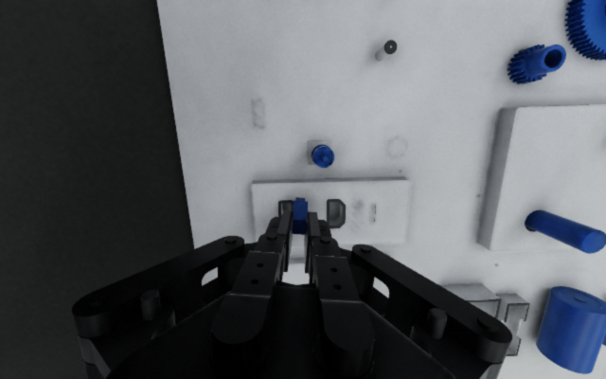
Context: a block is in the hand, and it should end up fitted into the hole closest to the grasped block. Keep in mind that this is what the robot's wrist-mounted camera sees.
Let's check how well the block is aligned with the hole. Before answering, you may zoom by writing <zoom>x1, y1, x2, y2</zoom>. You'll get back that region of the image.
<zoom>240, 160, 340, 260</zoom>
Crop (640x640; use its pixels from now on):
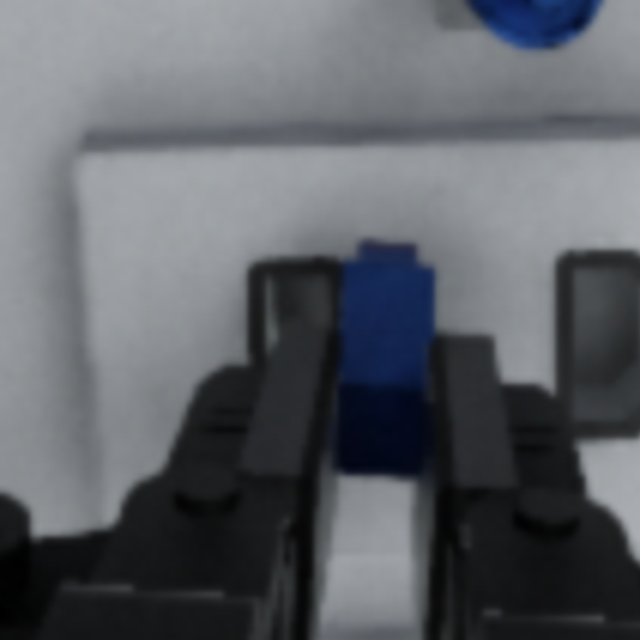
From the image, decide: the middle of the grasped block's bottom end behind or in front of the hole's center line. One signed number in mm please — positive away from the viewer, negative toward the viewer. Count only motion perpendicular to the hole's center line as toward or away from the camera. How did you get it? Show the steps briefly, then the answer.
Leading end at x=382, y=315, hole at x=300, y=357
Gap along the axis ≈ 6.2 mm
Pushed straight in, it lands at x=382, y=298
Its miss has a component of 63.1 px toward the viewer
Scale that way ≈ 8.17 px/mm
Offset = 63.1 / 8.17 = 7.7 mm
Answer: -7.7
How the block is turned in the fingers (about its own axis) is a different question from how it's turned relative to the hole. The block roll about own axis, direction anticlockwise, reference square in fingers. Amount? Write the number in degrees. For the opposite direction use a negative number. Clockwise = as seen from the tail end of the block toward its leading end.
-1
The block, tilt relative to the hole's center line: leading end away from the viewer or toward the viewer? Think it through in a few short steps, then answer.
Leading end at x=382, y=315
20 mm back along its center line: x=381, y=397
If it were straight, that would be at x=384, y=381
The difference has a component of 16.8 px away from the viewer
At about 9.45 px/mm, that's 16.8 / 9.45 = 1.8 mm
Its tail end leans asin(1.8 / 20) = 5° that way, so its leading end points toward the viewer
Answer: toward
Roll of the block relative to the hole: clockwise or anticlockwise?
clockwise
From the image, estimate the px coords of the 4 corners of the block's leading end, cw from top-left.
x=358, y=238, x=417, y=242, x=405, y=389, x=348, y=386
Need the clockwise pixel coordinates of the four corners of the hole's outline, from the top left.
x=263, y=277, x=329, y=275, x=335, y=434, x=271, y=436
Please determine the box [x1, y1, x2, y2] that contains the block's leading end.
[348, 238, 417, 389]
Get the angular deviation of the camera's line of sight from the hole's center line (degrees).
21
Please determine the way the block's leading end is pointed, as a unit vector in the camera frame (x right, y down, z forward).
[-0.01, -0.33, 0.94]
